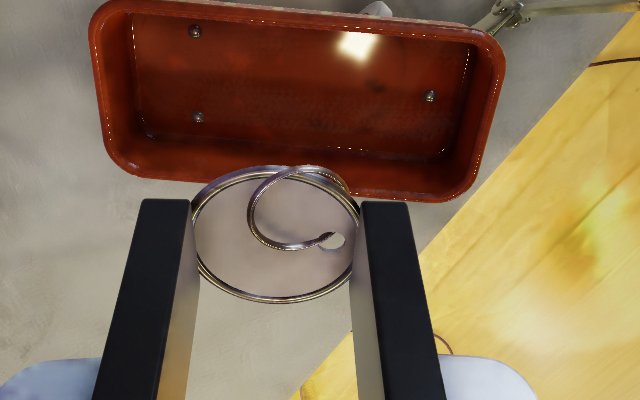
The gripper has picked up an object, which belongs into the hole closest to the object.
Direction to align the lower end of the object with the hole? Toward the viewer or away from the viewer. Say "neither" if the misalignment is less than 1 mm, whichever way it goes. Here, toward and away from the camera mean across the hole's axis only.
away
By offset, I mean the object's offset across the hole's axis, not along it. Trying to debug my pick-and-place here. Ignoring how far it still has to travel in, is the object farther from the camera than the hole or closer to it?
Closer
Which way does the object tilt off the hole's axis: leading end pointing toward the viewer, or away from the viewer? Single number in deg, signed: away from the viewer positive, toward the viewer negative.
-6
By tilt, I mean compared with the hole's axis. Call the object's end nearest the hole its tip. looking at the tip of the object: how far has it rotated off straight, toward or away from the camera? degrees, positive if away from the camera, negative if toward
-6°
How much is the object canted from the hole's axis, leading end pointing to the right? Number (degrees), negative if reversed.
-5
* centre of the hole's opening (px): (293, 112)
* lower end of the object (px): (281, 231)
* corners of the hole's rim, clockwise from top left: (93, 9), (501, 45), (461, 199), (115, 169)
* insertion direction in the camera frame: [0.04, -0.57, 0.82]
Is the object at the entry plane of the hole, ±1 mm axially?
no
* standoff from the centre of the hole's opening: 59.4 mm
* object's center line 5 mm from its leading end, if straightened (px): (278, 251)
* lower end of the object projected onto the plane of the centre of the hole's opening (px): (303, 83)
